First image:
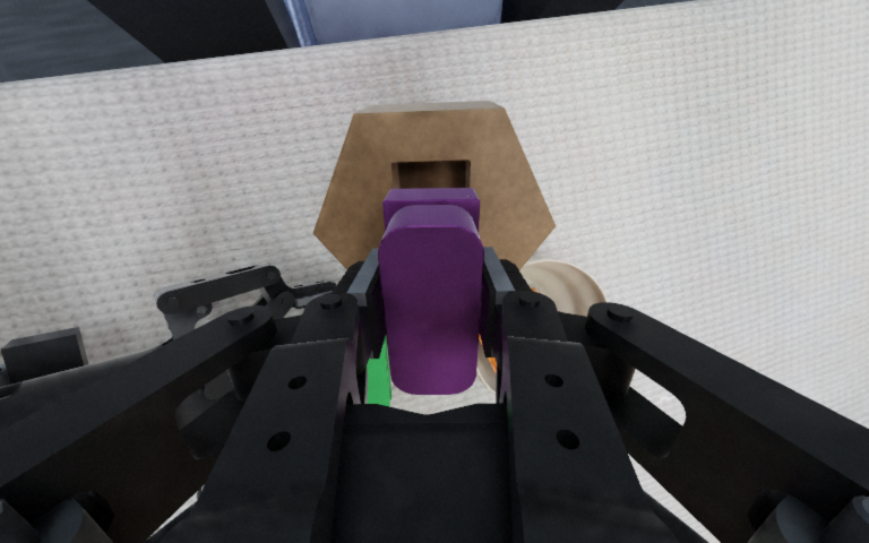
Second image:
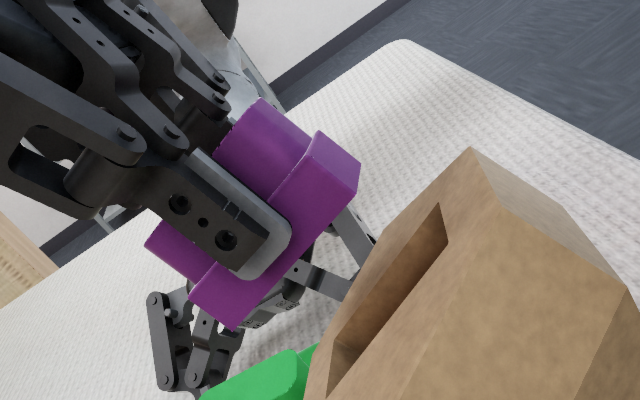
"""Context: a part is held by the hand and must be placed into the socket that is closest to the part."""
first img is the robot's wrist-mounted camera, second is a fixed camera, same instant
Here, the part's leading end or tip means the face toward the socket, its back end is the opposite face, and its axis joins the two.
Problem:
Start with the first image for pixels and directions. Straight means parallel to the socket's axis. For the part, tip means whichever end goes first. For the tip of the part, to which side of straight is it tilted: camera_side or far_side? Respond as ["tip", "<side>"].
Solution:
["tip", "far_side"]

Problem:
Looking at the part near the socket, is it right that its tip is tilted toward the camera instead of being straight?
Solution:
No

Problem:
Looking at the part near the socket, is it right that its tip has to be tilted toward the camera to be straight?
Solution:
Yes
